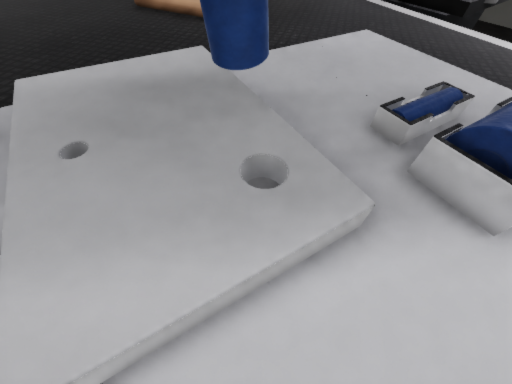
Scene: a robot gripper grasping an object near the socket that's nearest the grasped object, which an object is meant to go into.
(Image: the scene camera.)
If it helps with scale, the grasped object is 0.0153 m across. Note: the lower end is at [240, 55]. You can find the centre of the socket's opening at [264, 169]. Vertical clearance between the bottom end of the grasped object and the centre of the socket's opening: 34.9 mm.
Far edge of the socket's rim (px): [263, 152]
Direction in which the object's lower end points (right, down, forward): [0.06, 0.56, 0.83]
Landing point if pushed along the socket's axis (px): [242, 153]
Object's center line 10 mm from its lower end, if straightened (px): [239, 10]
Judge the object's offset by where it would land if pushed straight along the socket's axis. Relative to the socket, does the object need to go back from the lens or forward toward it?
Forward toward the lens, 8 mm.
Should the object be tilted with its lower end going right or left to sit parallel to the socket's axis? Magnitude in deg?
Left, 5 degrees
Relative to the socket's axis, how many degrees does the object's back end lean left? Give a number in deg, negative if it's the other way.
5
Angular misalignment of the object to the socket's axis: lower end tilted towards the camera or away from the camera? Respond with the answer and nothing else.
Away
